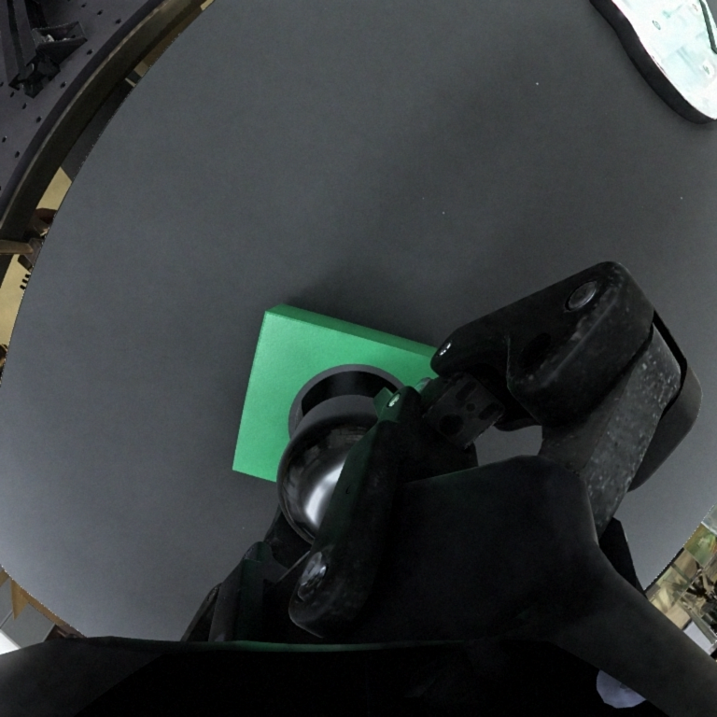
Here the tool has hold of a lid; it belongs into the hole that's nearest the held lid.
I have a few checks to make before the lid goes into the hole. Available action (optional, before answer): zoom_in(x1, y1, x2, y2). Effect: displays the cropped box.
zoom_in(260, 310, 480, 530)
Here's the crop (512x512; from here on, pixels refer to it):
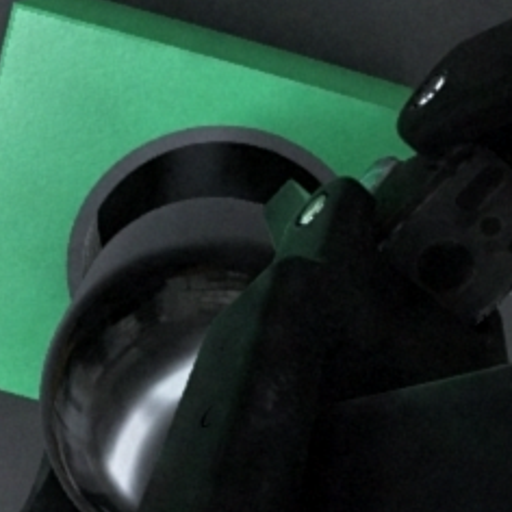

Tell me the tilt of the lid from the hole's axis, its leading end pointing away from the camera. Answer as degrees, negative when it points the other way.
+10

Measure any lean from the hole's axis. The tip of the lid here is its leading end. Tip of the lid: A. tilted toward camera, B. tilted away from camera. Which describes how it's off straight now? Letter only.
B

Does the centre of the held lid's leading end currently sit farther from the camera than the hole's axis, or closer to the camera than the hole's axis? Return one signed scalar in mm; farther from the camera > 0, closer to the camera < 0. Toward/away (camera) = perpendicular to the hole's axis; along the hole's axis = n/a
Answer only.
+7.9

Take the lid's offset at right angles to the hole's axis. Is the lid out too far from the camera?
Yes
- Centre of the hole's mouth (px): (219, 274)
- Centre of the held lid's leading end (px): (214, 336)
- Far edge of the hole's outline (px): (229, 390)
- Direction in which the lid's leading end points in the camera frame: [-0.02, -0.05, 1.00]
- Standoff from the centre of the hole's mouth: 10.9 mm
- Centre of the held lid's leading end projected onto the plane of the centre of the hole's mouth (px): (212, 310)
